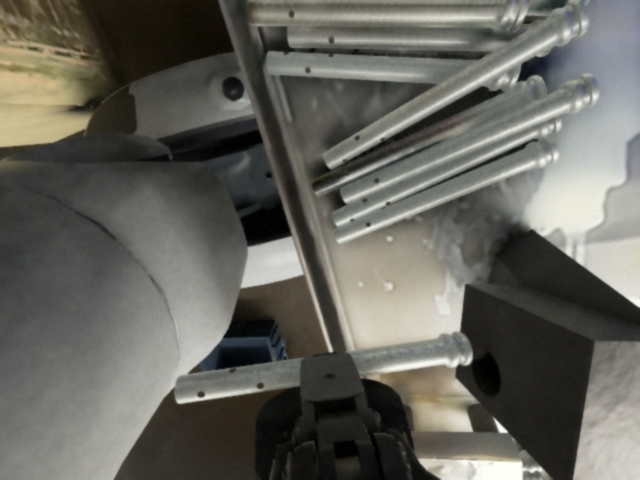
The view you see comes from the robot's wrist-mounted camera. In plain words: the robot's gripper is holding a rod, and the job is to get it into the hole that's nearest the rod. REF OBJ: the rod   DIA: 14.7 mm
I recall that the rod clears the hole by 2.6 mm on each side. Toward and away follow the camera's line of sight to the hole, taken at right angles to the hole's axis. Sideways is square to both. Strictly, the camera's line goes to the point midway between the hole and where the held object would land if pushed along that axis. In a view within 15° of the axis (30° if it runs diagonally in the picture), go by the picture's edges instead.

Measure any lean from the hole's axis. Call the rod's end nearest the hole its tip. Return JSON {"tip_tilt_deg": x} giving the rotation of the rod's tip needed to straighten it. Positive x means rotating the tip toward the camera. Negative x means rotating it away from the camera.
{"tip_tilt_deg": -5}
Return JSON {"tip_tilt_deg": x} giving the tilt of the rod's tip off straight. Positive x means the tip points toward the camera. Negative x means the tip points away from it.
{"tip_tilt_deg": 5}
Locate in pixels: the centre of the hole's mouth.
(485, 372)
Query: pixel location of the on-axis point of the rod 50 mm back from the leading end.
(357, 363)
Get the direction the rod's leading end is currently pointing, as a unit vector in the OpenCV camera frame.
[0.99, -0.12, 0.07]
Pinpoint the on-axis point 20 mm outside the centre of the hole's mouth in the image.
(443, 372)
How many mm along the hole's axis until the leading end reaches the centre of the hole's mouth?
9.1 mm
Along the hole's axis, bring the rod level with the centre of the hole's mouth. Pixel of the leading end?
(483, 347)
